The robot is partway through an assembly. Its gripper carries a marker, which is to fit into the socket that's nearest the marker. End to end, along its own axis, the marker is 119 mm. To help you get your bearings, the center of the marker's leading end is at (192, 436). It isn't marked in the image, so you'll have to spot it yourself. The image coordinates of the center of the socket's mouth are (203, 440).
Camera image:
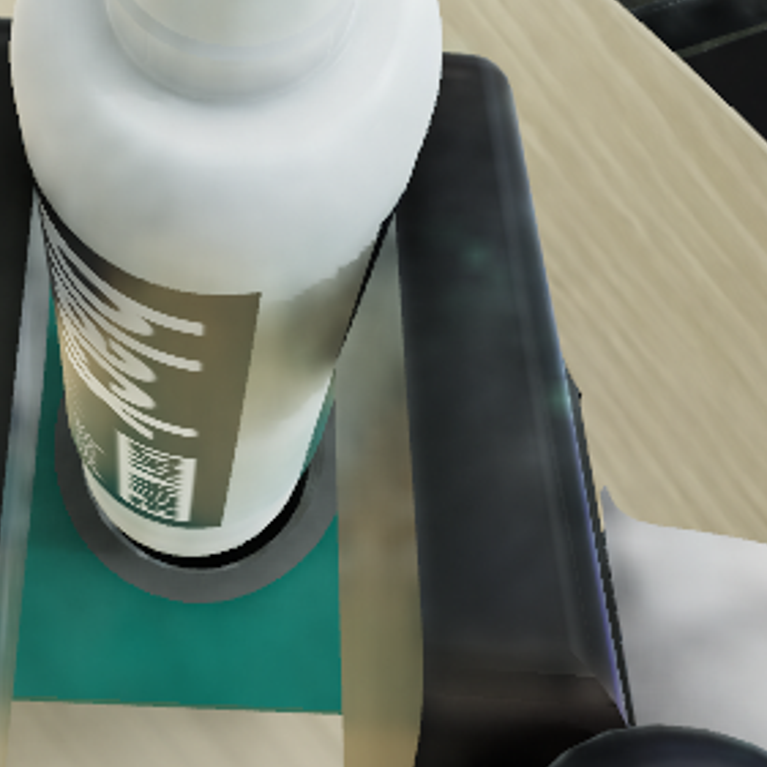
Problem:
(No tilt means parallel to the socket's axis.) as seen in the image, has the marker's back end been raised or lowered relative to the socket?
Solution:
it's been raised.
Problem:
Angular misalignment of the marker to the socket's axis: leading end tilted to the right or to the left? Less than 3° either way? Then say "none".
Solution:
none
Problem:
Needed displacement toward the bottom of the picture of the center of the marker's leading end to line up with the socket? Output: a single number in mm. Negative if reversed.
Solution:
0.2
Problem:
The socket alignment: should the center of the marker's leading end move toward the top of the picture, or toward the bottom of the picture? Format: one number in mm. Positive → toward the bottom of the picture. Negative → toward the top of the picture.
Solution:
0.2
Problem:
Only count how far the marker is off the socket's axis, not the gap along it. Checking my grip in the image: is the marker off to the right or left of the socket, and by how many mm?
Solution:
Left, 0.9 mm
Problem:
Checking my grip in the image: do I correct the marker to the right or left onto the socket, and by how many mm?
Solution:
Right, 0.9 mm
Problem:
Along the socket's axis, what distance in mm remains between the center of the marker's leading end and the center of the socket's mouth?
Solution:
Hard to tell from nearly end-on: about 0 to 14 mm. A side view would help.
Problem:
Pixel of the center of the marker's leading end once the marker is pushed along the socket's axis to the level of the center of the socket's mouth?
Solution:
(192, 437)
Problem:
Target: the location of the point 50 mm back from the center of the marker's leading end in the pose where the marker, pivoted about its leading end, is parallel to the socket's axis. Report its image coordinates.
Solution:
(193, 388)
